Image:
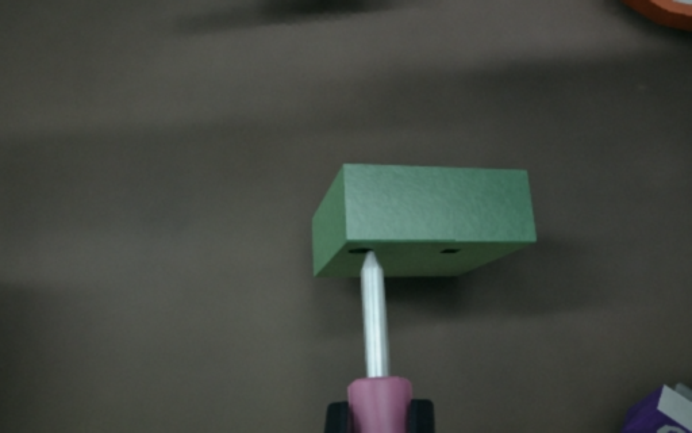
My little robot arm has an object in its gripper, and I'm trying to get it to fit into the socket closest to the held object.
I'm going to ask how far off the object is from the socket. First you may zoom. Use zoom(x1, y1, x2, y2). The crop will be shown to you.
zoom(290, 220, 430, 360)
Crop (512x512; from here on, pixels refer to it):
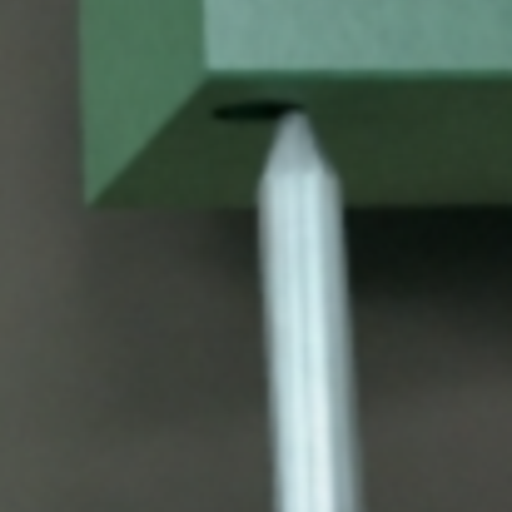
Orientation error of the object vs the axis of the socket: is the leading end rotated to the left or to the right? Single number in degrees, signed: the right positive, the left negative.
0
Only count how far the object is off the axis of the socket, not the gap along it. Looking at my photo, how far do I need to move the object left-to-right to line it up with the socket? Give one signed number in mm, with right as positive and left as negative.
-3.2 mm
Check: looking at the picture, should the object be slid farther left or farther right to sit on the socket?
Farther left
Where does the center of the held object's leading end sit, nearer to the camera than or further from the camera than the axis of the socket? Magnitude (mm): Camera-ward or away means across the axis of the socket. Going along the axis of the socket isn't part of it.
Can't tell exactly from this view: somewhere between 10.0 mm nearer and 1.0 mm further. I'd look again from closer, or from another side.
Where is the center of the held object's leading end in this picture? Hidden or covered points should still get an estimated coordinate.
(293, 114)
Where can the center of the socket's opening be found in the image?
(258, 111)
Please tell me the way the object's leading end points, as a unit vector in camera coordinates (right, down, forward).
[-0.04, -0.90, 0.42]
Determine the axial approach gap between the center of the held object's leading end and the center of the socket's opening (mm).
1.6
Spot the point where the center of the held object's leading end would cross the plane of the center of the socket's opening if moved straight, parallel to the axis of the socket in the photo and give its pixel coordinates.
(292, 97)
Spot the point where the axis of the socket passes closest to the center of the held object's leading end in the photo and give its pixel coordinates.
(259, 128)
